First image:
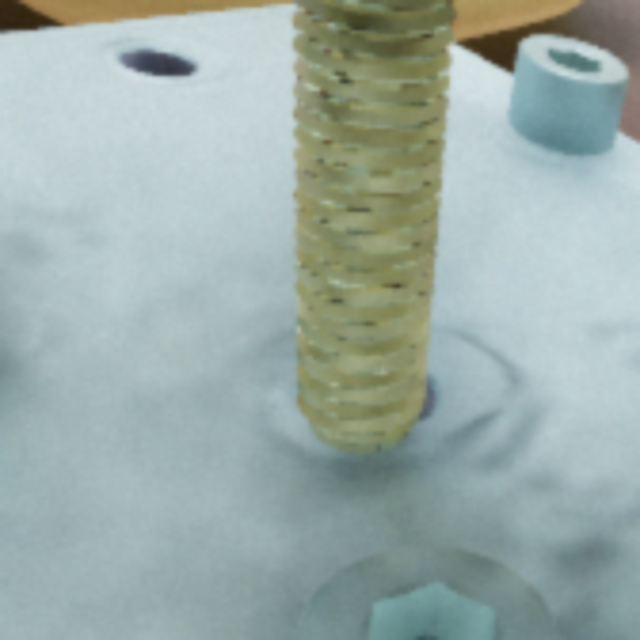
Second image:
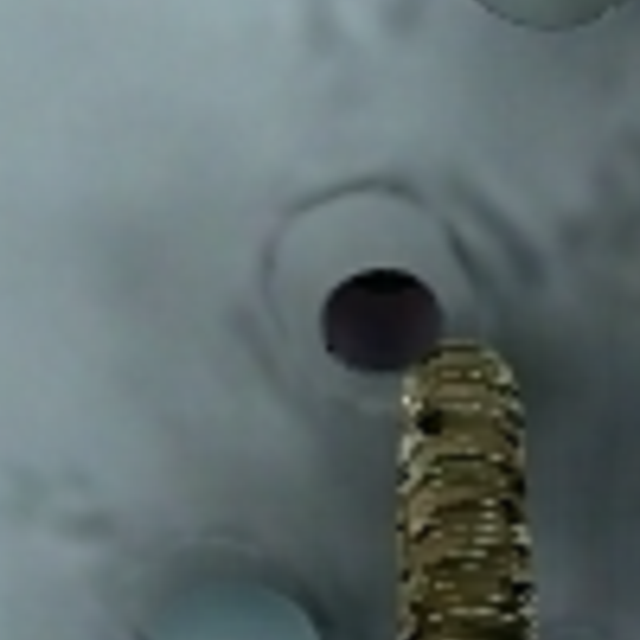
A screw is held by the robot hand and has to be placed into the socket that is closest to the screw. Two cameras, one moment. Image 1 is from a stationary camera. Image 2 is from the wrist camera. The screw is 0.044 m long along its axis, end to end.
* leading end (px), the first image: (364, 426)
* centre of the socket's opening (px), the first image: (379, 390)
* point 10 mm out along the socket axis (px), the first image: (390, 276)
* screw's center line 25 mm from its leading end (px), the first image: (376, 75)
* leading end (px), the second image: (462, 376)
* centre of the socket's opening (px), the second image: (382, 323)
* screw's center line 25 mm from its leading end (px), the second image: (469, 613)
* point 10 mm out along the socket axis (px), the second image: (380, 401)
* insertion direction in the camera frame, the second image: [-0.02, -0.36, 0.93]
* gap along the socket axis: 1.6 mm
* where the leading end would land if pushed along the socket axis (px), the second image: (461, 364)
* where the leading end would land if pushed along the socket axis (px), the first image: (362, 444)
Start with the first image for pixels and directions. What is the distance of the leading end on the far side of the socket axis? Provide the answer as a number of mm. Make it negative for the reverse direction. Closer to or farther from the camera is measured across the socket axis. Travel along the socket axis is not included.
-6.3
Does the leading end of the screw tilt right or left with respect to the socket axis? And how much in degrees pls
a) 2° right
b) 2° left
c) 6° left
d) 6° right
a
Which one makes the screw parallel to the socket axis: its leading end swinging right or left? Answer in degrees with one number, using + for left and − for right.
2
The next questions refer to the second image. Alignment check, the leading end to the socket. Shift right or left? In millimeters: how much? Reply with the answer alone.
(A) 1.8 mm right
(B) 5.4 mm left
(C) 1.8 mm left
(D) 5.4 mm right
B
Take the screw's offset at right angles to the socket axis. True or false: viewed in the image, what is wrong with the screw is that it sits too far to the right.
True
